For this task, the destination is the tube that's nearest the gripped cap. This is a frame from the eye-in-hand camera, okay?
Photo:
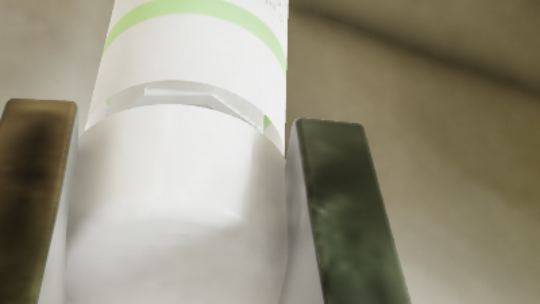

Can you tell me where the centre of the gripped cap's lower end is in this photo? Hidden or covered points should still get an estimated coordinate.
(178, 184)
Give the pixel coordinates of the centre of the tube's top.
(183, 153)
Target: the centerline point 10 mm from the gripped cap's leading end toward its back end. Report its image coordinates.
(173, 255)
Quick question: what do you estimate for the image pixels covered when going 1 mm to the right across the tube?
8.5
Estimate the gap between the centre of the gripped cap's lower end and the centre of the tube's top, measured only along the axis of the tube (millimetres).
9.2 mm
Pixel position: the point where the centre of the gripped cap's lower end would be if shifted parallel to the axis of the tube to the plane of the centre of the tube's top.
(184, 126)
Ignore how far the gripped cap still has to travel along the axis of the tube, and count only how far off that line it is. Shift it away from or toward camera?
Away
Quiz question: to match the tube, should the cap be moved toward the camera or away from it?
Away from it
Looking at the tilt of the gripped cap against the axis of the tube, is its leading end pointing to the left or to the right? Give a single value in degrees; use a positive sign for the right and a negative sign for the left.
-2
